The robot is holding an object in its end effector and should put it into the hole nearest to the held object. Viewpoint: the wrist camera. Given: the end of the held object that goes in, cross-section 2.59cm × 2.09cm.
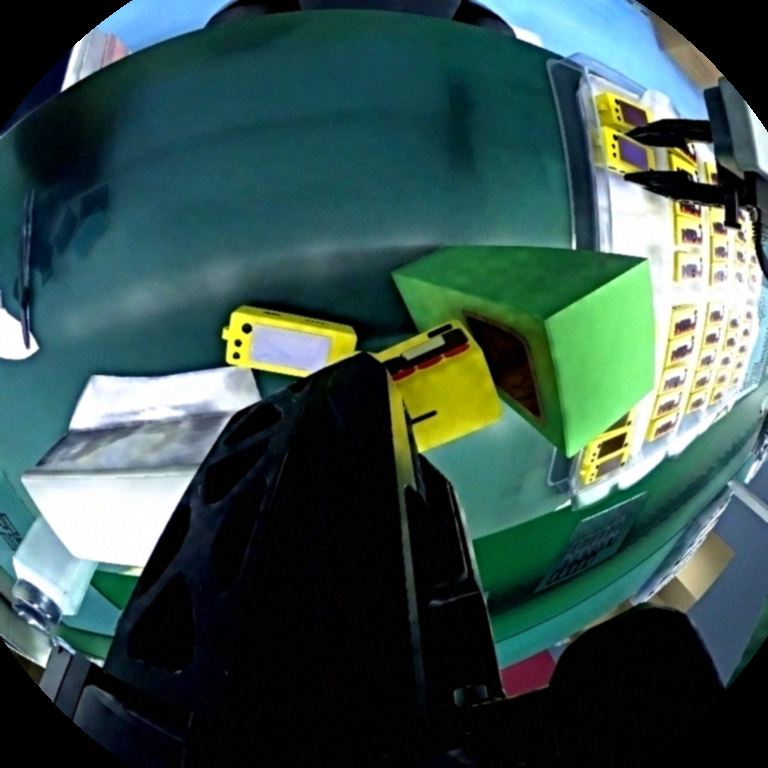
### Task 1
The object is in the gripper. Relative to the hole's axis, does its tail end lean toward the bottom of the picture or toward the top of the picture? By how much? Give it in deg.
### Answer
up, 6°
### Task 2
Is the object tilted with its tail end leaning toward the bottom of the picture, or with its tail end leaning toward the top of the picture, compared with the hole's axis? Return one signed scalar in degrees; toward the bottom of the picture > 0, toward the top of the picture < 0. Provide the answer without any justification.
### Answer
-6
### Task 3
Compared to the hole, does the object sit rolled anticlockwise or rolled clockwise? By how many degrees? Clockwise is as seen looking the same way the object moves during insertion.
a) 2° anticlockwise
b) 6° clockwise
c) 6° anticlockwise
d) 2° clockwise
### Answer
a
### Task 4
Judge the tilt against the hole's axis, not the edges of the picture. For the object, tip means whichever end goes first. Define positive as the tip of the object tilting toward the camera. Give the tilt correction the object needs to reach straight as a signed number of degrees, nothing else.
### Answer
-11
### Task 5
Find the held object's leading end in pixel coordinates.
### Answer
(481, 363)
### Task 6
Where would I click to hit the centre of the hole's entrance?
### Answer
(502, 362)
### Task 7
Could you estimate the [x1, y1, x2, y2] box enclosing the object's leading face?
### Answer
[457, 316, 506, 418]
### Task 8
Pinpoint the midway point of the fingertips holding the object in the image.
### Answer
(370, 403)
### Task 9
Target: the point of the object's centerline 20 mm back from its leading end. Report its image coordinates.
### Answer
(411, 393)
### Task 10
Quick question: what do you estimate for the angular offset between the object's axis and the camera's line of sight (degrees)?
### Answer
84°
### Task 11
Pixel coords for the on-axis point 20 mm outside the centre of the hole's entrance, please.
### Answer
(437, 400)
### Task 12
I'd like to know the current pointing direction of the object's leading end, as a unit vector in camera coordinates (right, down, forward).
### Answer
[0.90, -0.39, -0.20]
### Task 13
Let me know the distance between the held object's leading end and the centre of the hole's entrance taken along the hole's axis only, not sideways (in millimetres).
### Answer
5.2 mm
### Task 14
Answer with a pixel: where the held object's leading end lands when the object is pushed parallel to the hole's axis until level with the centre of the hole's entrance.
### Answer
(497, 354)
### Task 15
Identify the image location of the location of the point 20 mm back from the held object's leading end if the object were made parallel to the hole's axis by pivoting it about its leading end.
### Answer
(413, 400)
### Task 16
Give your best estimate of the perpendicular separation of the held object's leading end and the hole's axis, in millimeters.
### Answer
2.6 mm
